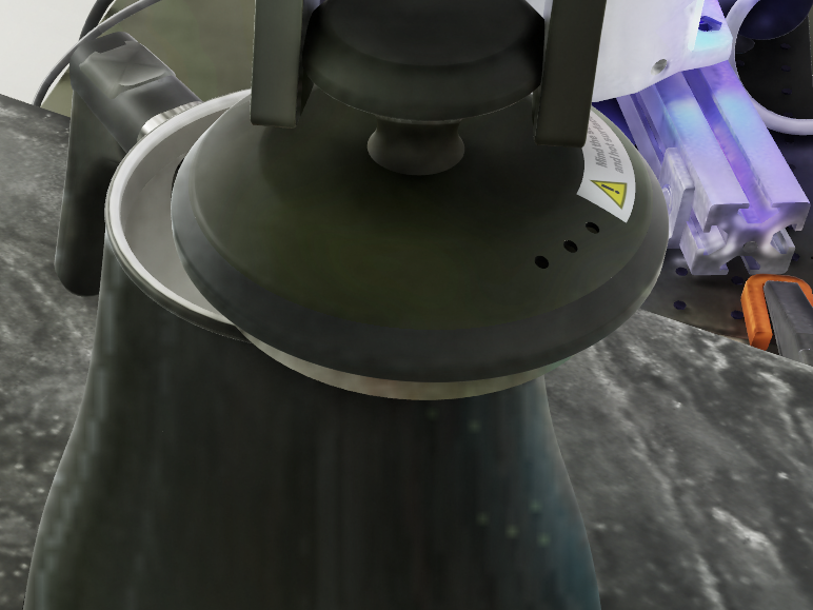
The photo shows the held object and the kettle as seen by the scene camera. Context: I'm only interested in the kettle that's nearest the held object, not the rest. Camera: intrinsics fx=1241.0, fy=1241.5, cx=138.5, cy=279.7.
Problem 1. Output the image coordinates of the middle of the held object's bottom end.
(406, 257)
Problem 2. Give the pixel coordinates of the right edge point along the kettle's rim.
(522, 202)
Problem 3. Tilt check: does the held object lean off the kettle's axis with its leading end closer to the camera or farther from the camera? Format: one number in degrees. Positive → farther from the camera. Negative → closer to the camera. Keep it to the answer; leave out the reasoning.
0
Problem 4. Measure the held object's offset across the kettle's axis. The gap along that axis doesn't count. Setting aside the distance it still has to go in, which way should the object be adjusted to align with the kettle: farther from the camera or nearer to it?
Farther
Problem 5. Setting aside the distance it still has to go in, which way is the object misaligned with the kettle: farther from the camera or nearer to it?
Nearer
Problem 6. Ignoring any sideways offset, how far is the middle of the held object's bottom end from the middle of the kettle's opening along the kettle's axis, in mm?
2.8 mm
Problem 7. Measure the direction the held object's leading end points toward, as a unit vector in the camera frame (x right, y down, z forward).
[0.08, 0.75, 0.66]
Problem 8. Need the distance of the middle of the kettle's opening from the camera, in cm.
24.0 cm
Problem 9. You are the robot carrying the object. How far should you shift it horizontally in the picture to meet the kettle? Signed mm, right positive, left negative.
-16.9 mm
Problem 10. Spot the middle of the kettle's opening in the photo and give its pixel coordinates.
(316, 194)
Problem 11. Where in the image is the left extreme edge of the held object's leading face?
(210, 248)
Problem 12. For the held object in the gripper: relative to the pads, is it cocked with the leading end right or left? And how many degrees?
0 degrees
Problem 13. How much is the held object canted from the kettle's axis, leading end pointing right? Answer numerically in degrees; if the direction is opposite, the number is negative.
0
